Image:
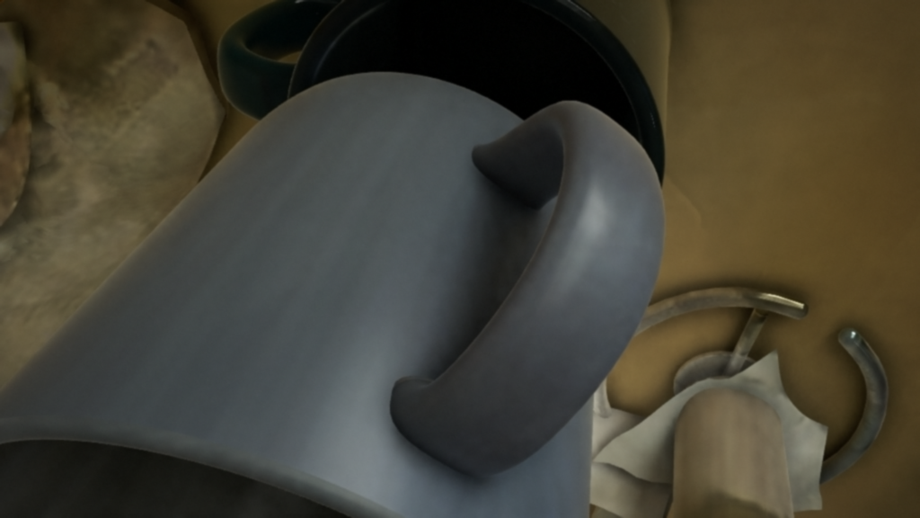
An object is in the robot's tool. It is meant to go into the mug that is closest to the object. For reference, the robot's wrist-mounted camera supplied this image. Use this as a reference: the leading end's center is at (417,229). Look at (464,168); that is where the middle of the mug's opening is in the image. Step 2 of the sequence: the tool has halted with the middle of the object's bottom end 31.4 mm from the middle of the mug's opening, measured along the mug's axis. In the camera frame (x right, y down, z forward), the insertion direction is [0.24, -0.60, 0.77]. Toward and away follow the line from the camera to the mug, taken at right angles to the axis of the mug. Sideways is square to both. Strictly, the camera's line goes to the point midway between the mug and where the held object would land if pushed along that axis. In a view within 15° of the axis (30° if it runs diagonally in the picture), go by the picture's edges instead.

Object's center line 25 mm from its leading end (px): (383,311)
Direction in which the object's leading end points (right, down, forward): [0.23, -0.67, 0.71]
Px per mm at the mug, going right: 3.9
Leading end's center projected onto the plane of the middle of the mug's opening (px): (452,158)
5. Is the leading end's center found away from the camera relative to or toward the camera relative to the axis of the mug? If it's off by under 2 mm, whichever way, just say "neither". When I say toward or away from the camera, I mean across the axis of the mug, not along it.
neither
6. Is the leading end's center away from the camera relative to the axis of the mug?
No
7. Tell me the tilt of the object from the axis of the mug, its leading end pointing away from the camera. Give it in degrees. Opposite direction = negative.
-4.8
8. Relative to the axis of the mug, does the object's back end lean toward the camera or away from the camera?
Away
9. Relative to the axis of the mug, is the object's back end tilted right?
Yes
